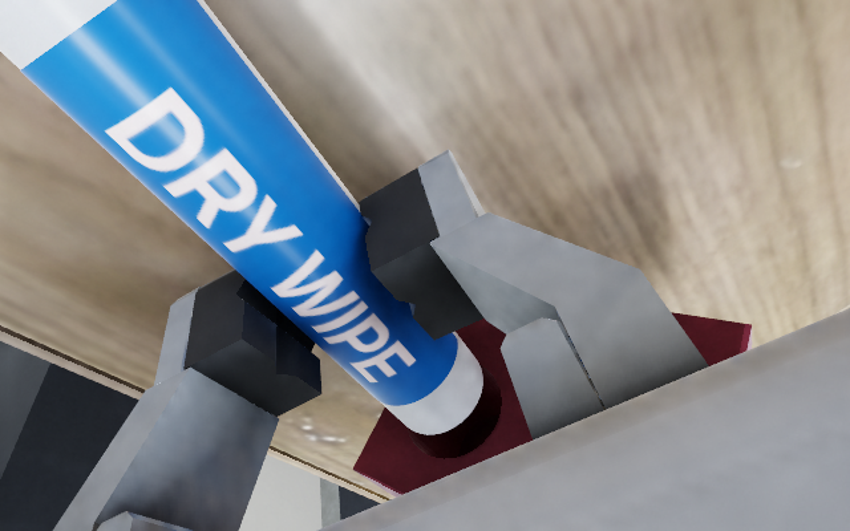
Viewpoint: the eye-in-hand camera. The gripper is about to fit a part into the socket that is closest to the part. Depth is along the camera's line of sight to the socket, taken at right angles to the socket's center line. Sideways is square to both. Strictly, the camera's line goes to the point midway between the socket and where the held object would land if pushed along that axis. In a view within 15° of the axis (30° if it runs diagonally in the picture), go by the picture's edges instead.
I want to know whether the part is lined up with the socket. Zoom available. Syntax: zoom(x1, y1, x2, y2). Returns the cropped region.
zoom(140, 120, 550, 530)
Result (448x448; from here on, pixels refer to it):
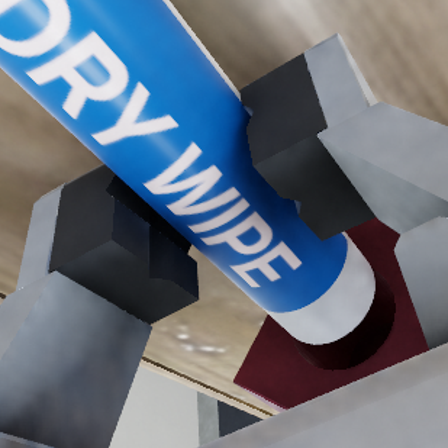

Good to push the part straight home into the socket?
Not yet. Tilt the part's rear end 4 degrees to the near side, pivoting on its leading end. Then push it straight in.
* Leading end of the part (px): [328, 296]
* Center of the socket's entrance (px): [341, 313]
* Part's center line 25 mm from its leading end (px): [254, 214]
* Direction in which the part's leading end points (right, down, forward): [0.46, 0.64, 0.61]
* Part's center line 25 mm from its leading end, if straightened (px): [259, 221]
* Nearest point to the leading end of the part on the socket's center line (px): [326, 298]
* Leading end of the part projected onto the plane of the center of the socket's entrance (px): [343, 311]
